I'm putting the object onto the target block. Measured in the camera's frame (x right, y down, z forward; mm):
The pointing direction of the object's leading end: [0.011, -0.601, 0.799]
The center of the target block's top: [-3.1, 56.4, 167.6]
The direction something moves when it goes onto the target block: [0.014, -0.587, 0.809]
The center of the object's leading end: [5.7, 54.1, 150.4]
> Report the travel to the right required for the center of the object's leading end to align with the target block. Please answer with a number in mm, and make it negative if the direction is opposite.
-9
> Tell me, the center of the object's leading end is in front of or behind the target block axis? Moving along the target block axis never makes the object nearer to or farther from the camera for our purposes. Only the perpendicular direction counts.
in front
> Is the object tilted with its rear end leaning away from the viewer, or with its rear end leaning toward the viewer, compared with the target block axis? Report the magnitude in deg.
away, 1°
